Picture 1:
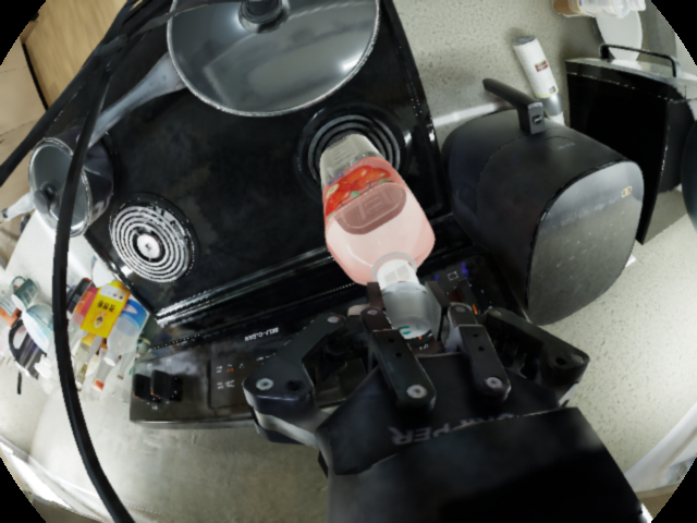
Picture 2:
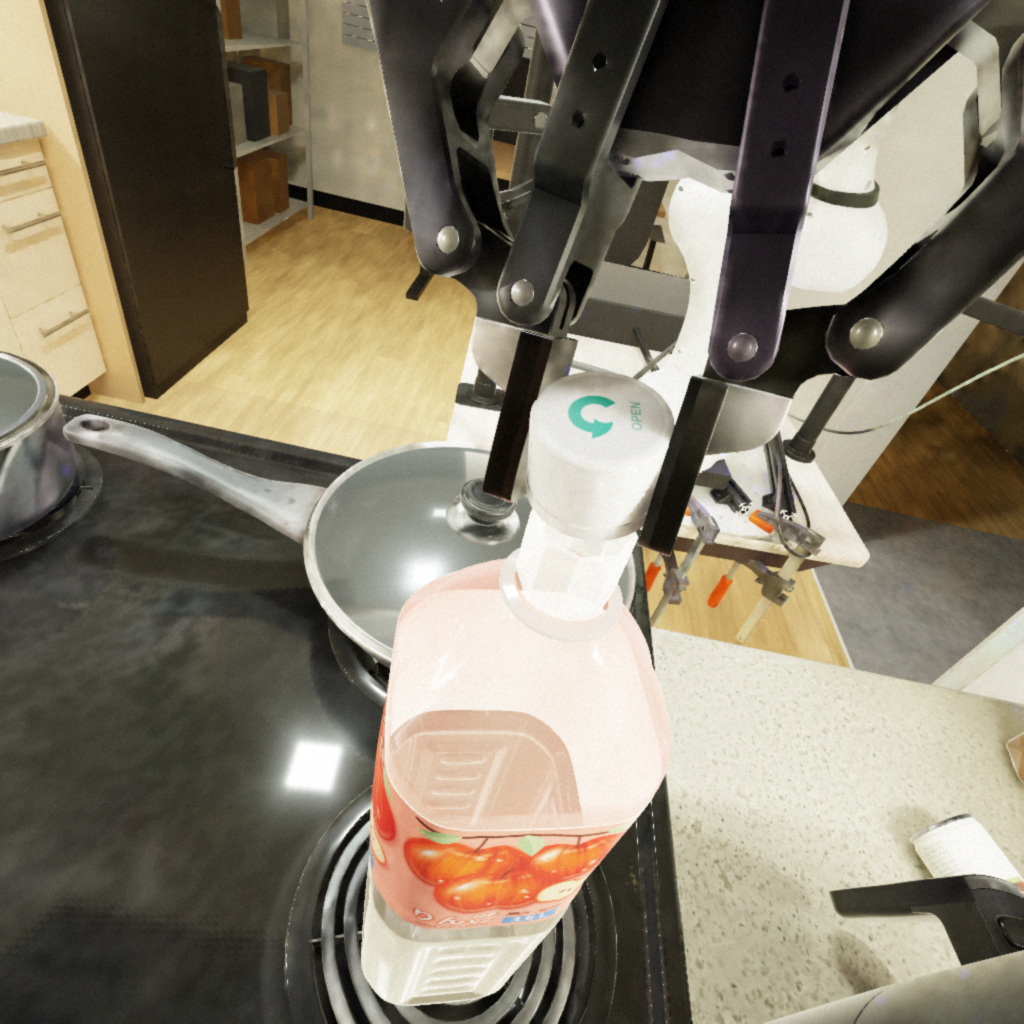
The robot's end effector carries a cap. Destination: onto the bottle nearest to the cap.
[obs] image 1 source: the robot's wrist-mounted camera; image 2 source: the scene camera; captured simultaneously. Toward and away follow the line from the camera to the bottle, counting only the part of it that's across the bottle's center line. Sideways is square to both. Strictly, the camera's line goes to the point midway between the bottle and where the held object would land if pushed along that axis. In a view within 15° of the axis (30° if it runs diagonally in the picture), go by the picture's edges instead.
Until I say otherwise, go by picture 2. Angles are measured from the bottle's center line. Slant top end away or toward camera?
away
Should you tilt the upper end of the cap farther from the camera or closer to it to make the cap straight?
farther
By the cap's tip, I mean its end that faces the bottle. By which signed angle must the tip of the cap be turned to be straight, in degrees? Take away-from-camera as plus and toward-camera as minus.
-13°
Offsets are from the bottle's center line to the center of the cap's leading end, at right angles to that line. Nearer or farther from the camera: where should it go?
nearer
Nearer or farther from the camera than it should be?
farther
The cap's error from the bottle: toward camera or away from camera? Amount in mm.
Away from camera, 5 mm.
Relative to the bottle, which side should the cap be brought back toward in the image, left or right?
Right
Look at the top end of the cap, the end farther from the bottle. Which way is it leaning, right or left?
Left
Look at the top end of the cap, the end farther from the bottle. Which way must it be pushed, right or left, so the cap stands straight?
Right
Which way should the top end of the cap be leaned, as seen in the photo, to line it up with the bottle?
Right
